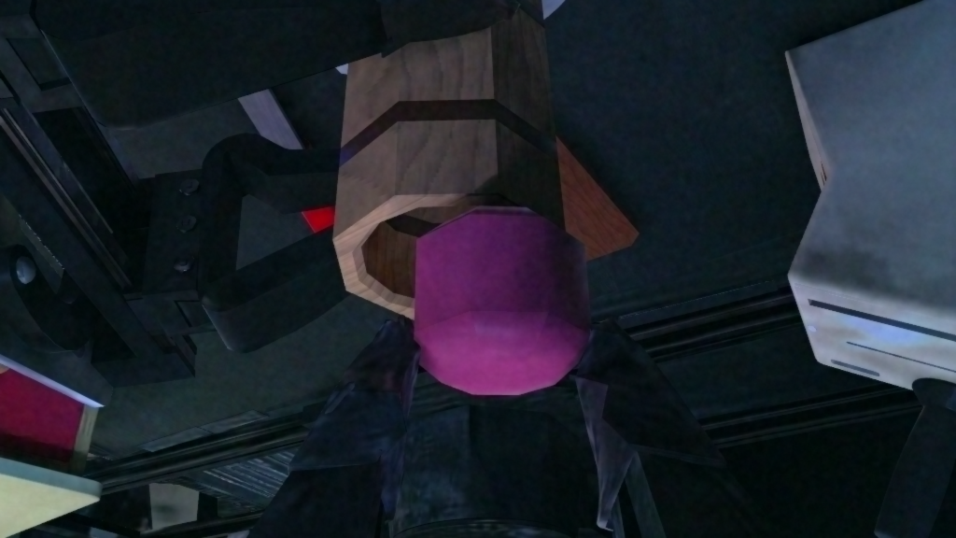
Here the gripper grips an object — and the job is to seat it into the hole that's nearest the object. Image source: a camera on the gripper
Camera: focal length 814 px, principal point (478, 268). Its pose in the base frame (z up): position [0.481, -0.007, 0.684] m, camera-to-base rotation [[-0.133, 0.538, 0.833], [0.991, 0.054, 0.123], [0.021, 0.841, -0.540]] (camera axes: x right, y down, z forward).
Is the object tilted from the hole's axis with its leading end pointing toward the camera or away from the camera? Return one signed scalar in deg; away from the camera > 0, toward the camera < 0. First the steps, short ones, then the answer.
If it were straight, the object would be seen about 55° from end-on
It's seen about 60° from end-on
Its tail end leans 60 - 55 = 5° away from the camera, so its leading end points toward the camera
=> -5
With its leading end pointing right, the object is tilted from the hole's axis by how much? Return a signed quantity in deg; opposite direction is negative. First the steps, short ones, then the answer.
Leading end at (497, 235)
20 mm back along its center line: (500, 345)
If it were straight, that would be at (501, 340)
The difference has a component of 1.2 px left
At about 6.41 px/mm, that's 1.2 / 6.41 = 0.2 mm
Its tail end leans asin(0.2 / 20) = 1° that way, so its leading end points right
=> 1
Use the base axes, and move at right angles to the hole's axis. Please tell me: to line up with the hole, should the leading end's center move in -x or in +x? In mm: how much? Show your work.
Move right ≈ -8.2 mm, along [-0.14, 0.99, 0.00]
Move away from the camera ≈ 16.3 mm, along [0.99, 0.14, 0.00]
x: -8.2 × -0.14 + 16.3 × 0.99 = 17.3 mm
=> +x, 17.3 mm
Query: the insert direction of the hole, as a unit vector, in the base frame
[0.00, 0.00, -1.00]
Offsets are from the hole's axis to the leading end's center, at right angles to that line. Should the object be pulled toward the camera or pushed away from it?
pushed
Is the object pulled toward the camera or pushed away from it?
pulled
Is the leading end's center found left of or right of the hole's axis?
Right
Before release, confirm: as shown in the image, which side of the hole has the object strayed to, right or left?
Right
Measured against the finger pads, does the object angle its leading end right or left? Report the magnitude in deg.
0 degrees
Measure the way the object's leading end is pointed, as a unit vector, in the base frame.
[-0.08, 0.00, -1.00]
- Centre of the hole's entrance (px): (451, 263)
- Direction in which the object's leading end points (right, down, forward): [-0.01, -0.88, 0.47]
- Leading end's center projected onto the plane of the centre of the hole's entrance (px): (496, 210)
